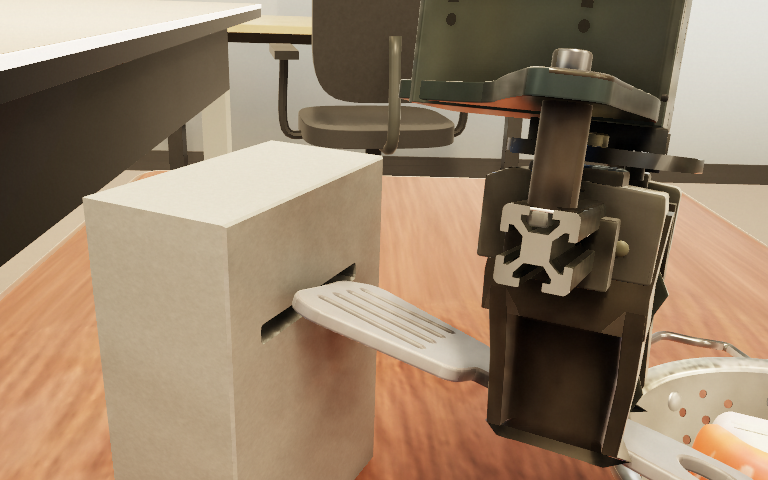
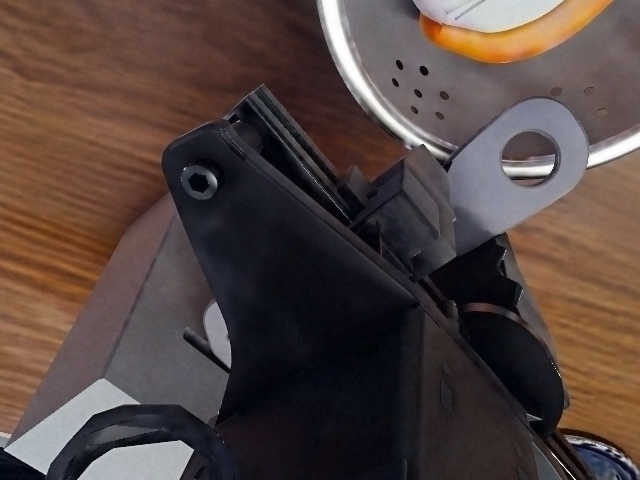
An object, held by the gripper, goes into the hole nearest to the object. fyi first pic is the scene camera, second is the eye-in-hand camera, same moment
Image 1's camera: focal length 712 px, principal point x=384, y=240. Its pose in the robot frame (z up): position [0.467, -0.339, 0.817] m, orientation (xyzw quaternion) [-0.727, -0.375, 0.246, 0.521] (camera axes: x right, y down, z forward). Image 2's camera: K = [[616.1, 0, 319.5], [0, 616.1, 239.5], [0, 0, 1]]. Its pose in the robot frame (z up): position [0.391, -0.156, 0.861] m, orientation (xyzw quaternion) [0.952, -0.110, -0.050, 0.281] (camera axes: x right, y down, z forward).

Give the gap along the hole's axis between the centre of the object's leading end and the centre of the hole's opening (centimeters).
0.06 cm

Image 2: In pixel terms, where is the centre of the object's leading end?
x=239, y=379

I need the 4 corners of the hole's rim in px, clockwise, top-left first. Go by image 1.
x=260, y=325, x=355, y=261, x=355, y=278, x=261, y=346

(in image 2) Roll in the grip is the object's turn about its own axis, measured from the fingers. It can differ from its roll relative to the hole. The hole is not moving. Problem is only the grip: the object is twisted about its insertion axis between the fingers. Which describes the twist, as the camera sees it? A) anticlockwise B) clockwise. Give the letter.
B

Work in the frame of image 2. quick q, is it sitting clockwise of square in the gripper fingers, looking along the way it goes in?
yes

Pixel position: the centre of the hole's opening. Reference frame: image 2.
x=244, y=378

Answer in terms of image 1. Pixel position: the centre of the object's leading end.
x=319, y=288

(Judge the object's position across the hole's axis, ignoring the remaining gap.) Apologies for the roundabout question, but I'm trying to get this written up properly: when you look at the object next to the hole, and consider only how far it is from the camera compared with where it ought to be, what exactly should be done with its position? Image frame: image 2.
Move it farther from the camera

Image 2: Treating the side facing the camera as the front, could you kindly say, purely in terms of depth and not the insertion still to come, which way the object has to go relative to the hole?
Toward the back

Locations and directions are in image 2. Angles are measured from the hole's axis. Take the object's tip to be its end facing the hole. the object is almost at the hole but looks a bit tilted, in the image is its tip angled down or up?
its tip is angled down.

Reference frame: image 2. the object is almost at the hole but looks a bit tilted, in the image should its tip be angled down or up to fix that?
its tip should be angled up.

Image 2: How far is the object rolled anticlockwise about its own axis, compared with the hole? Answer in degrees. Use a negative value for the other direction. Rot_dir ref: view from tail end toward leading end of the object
-16.7

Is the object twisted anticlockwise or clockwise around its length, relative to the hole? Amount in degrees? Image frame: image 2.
clockwise, 16.7°

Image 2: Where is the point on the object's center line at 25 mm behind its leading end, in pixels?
x=316, y=320

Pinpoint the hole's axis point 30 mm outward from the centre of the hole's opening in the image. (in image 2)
x=333, y=320

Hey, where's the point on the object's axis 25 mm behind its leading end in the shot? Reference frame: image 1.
x=415, y=336

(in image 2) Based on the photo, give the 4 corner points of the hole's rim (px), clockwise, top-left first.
x=186, y=325, x=298, y=414, x=297, y=427, x=182, y=338

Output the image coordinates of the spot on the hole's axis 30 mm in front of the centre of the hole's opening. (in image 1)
x=437, y=329

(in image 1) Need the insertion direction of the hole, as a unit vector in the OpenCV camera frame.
[-0.90, -0.17, 0.40]

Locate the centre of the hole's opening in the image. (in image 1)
x=313, y=299

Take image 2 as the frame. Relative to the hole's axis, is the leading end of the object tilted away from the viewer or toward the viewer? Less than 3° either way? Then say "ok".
toward

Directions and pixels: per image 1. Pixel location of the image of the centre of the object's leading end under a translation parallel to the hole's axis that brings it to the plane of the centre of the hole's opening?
x=317, y=287

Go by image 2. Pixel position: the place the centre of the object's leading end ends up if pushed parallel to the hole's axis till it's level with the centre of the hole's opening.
x=237, y=380
